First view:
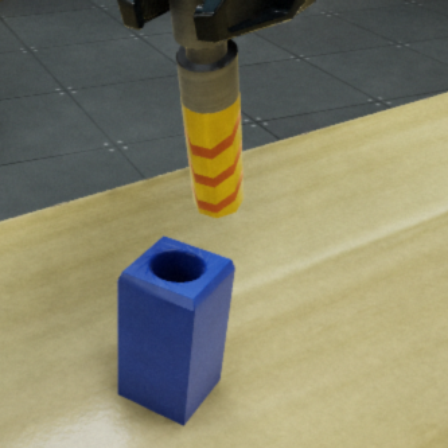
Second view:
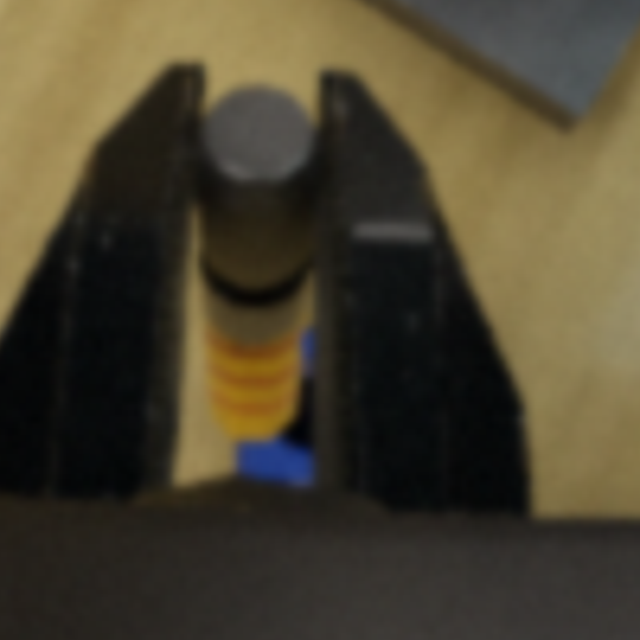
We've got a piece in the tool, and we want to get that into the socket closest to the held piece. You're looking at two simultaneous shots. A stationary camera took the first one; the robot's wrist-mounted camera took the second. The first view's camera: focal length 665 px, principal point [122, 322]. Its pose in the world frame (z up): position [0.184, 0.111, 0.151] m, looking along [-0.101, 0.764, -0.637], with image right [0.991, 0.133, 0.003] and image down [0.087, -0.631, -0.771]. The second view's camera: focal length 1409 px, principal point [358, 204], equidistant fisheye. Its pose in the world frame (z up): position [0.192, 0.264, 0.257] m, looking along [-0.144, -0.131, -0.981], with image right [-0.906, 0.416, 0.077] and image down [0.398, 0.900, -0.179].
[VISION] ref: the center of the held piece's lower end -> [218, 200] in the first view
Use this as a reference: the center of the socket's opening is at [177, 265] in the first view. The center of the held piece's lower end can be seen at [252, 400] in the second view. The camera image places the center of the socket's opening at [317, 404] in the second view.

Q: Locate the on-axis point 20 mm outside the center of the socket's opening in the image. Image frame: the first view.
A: [182, 200]
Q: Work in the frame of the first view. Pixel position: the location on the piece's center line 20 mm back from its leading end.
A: [213, 136]
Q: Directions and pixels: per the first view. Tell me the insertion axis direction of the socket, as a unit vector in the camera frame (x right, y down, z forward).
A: [0.00, 0.77, 0.64]
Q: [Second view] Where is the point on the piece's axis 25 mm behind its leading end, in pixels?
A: [253, 320]
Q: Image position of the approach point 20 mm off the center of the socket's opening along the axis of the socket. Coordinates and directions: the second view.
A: [325, 399]
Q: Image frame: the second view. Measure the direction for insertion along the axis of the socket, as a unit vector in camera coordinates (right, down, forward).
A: [-0.08, 0.18, 0.98]
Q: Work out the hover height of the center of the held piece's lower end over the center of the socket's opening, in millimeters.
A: 23 mm
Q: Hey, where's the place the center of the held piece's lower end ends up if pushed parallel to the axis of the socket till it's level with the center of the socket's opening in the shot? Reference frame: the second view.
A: [251, 406]
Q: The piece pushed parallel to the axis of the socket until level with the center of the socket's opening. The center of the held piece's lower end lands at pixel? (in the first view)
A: [210, 275]
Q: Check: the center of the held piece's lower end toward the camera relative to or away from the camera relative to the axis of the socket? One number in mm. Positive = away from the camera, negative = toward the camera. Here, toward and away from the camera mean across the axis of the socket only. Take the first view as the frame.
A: -4
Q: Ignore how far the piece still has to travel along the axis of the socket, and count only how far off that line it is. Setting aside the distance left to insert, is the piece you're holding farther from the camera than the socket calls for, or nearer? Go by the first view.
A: Nearer
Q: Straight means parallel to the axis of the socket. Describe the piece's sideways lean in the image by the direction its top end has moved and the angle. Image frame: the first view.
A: Left, 8.0°
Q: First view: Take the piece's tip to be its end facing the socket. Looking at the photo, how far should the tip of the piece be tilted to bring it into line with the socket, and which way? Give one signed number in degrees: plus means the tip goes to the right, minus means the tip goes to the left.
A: -8.0°
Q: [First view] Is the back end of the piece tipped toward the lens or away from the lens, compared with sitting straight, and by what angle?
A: Toward the lens, 17.5°
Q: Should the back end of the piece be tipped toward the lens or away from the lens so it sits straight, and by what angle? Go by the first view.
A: Away from the lens, 17.5°
